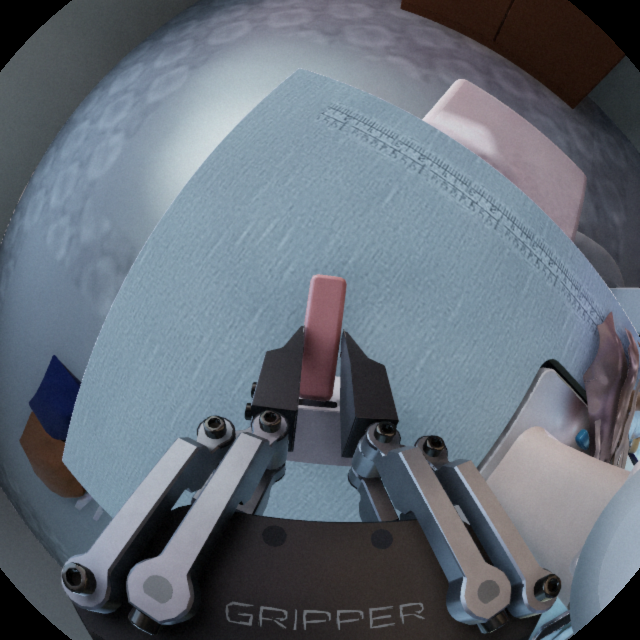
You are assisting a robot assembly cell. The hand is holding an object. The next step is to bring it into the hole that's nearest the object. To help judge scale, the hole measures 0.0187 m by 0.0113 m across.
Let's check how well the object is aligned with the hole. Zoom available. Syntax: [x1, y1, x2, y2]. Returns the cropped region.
[230, 280, 410, 460]
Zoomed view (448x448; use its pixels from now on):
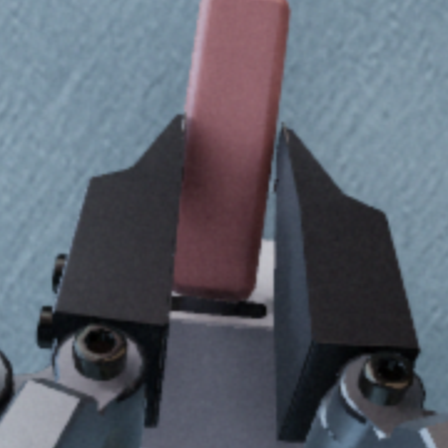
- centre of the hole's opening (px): (215, 306)
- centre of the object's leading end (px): (206, 296)
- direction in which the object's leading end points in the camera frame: [-0.13, 0.98, -0.14]
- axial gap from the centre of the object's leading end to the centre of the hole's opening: 1.6 mm
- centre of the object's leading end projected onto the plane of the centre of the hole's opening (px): (206, 304)
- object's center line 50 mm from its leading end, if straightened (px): (227, 23)

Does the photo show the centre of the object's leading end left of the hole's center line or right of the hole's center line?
left

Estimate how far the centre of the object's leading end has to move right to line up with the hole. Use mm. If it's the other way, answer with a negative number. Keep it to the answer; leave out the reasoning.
1.8

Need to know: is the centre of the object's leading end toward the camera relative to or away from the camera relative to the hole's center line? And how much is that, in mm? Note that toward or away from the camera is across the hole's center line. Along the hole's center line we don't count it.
away, 0.8 mm

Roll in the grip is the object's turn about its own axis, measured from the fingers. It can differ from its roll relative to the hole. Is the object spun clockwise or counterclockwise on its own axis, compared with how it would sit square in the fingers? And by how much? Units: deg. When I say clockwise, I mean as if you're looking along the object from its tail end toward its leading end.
clockwise, 4.8 deg

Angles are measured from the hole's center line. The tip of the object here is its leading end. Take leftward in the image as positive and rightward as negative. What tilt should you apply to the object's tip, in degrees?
-3.5°

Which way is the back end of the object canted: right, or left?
It's canted right.

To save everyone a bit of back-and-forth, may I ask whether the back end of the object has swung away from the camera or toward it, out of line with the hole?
Away

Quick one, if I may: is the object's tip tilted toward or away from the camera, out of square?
Toward
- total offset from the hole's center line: 1.9 mm
